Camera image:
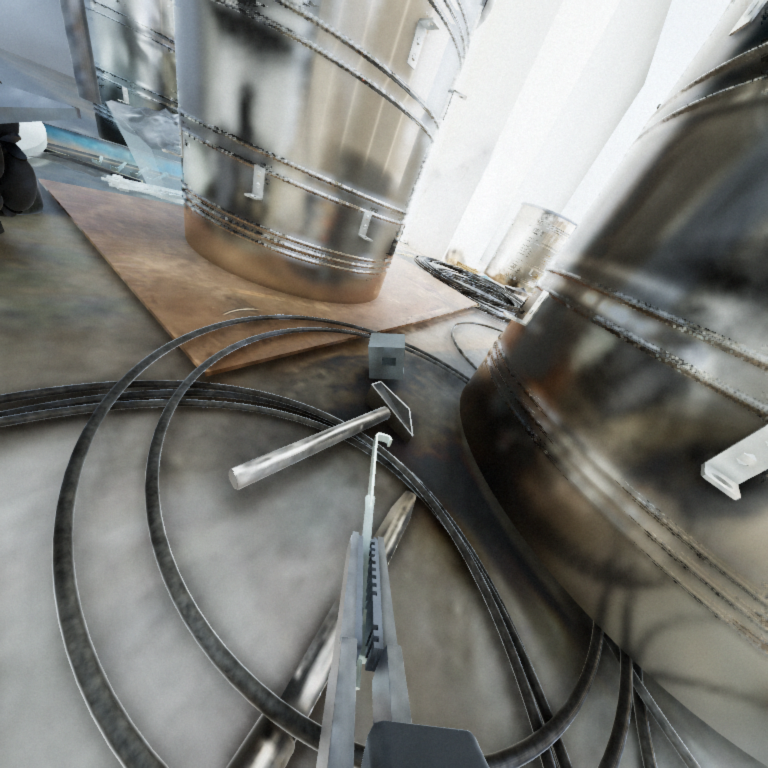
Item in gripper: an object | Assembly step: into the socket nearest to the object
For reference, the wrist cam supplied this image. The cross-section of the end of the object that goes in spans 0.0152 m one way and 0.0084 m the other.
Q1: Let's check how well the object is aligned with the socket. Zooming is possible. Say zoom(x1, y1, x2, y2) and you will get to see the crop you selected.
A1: zoom(270, 300, 460, 490)
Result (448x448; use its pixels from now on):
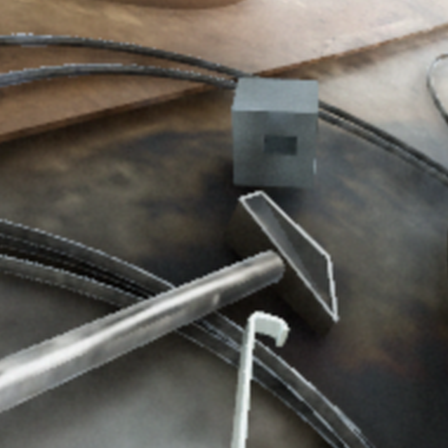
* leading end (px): [266, 322]
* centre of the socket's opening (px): [279, 145]
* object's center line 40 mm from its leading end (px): [261, 407]
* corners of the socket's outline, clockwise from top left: [262, 135], [297, 136], [296, 155], [262, 153]
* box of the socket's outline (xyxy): [262, 135, 297, 155]
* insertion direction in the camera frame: [0.06, -0.57, 0.82]
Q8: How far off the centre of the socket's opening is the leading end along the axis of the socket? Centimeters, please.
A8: Can't tell exactly at this size: about 12.60 to 16.20 cm. A closer look would settle it.
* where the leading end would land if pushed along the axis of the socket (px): [280, 142]
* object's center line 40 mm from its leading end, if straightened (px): [258, 413]
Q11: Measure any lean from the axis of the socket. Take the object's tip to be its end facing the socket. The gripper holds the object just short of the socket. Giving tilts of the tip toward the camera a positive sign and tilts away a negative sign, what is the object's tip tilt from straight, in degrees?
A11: -4°
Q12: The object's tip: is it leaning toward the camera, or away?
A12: away
